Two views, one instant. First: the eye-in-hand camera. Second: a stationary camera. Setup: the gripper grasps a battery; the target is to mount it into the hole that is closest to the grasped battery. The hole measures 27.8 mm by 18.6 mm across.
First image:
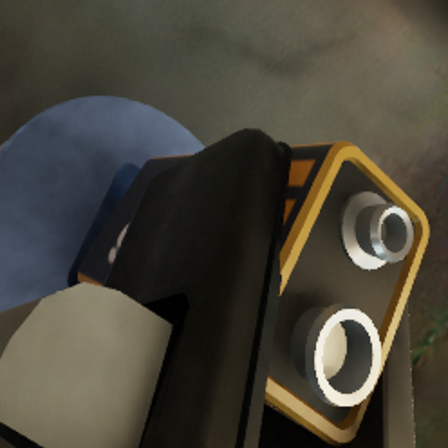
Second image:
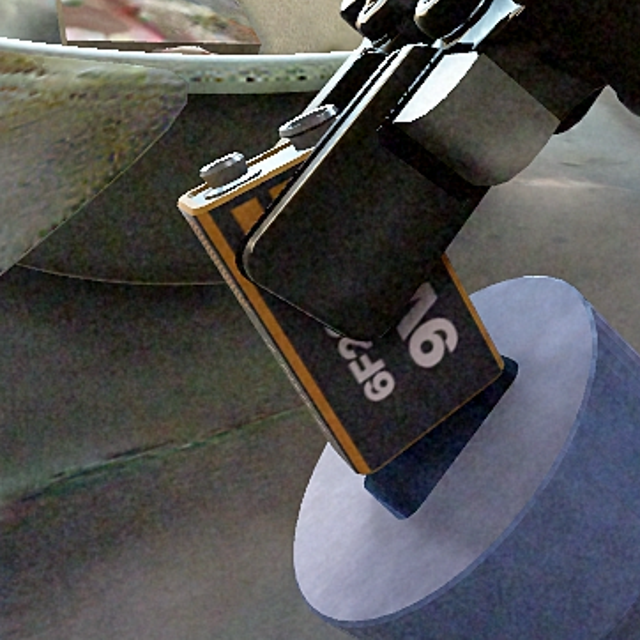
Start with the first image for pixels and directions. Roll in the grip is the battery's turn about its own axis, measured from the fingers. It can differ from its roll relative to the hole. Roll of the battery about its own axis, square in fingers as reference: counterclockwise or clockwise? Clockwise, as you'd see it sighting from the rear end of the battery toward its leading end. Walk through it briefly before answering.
Across its leading end, its midline runs from (107, 305) to (184, 177)
Square in the fingers, that would run from (105, 303) to (186, 179)
So it's rolled about 2° counterclockwise
=> counterclockwise
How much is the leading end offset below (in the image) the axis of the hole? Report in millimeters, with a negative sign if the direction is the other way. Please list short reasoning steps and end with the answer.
Leading end at (147, 237), hole at (134, 243)
Gap along the axis ≈ 5.2 mm
Pushed straight in, it lands at (132, 242)
Its miss has a component of 1.3 px up in the image
Scale that way ≈ 5.58 px/mm
Offset = 1.3 / 5.58 = 0.2 mm
=> -0.2
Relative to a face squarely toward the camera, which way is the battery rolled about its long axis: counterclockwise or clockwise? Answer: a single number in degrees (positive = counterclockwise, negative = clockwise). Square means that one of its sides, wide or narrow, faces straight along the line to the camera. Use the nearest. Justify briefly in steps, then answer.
Across its leading end, its midline runs from (107, 305) to (184, 177)
Square to the camera, that would run from (131, 314) to (163, 166)
So it's rolled about 21° clockwise
=> -21
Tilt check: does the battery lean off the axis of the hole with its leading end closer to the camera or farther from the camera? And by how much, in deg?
11° farther
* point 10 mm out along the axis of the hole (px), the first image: (165, 233)
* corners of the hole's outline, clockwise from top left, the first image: (123, 156), (193, 207), (147, 342), (60, 289)
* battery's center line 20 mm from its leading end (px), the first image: (209, 252)
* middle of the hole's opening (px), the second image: (441, 424)
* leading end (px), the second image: (421, 406)
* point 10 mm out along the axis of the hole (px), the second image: (398, 389)
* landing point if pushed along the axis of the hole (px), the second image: (443, 424)
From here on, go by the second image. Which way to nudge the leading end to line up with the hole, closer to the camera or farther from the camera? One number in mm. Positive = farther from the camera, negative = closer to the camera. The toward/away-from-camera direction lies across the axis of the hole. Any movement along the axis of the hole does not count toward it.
+0.5
